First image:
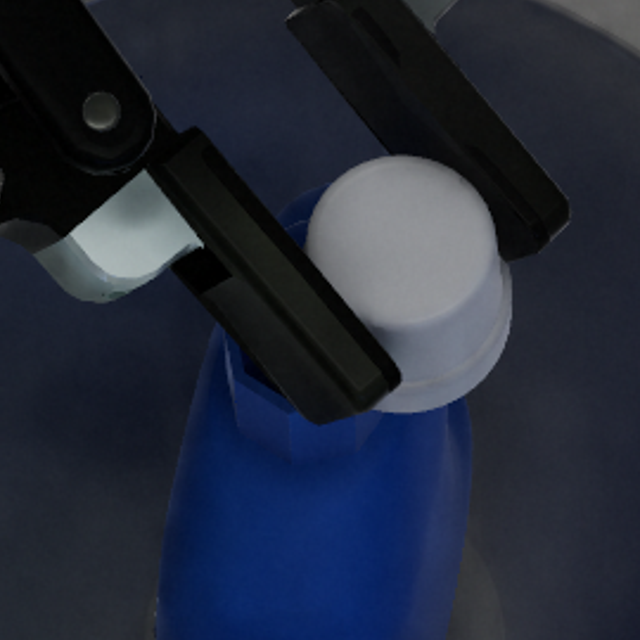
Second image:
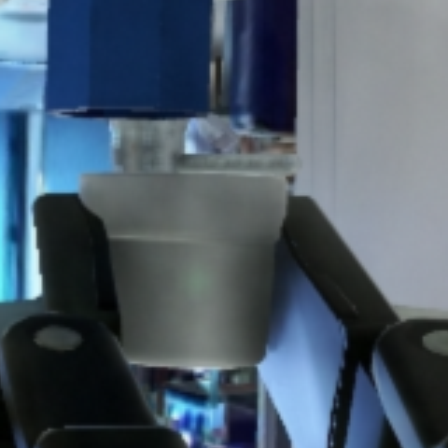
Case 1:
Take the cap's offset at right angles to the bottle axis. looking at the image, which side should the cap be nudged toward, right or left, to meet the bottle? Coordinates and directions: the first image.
left
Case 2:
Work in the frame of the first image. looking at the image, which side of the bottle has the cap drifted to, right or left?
right
